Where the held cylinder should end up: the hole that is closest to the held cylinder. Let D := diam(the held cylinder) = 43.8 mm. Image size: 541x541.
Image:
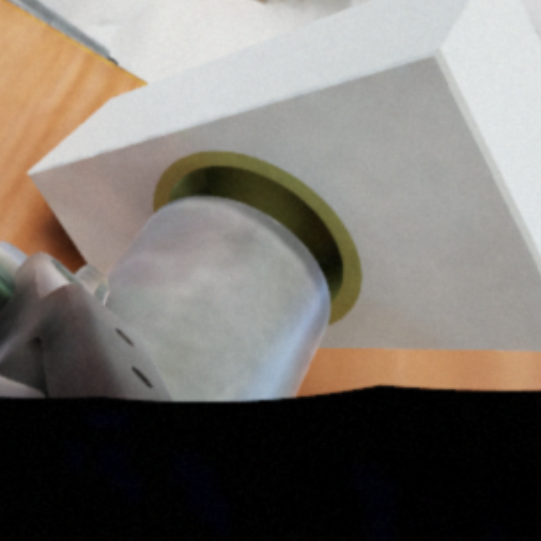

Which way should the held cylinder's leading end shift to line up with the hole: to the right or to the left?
left

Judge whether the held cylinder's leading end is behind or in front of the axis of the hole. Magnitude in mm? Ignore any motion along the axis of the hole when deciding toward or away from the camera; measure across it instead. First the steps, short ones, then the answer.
Leading end at (229,280), hole at (248,244)
Gap along the axis ≈ 14.6 mm
Pushed straight in, it lands at (258,239)
Its miss has a component of 9.4 px toward the viewer
Scale that way ≈ 2.81 px/mm
Offset = 9.4 / 2.81 = 3.3 mm
=> in front, 3.3 mm

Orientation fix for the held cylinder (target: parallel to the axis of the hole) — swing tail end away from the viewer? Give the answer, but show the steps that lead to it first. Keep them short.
If it were straight, the held cylinder would be seen about 52° from end-on
It's seen about 46° from end-on
Its tail end leans 52 - 46 = 6° toward the viewer, so its leading end points away from the viewer
=> yes

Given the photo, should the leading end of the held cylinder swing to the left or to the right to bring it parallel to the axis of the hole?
right

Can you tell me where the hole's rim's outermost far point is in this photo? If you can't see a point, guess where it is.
(216,291)

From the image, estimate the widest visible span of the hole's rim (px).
197 px

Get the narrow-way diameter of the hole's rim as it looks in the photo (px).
124 px

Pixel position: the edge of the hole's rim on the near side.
(288,188)

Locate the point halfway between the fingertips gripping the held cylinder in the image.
(146,397)

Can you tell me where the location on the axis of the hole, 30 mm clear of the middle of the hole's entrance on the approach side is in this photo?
(186,333)

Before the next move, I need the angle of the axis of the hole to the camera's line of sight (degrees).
49°

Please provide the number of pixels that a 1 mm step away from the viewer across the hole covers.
2.8

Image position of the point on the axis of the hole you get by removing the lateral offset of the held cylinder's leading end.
(220,285)

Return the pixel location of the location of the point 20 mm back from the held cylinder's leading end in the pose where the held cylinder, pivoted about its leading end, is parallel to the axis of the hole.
(184,345)
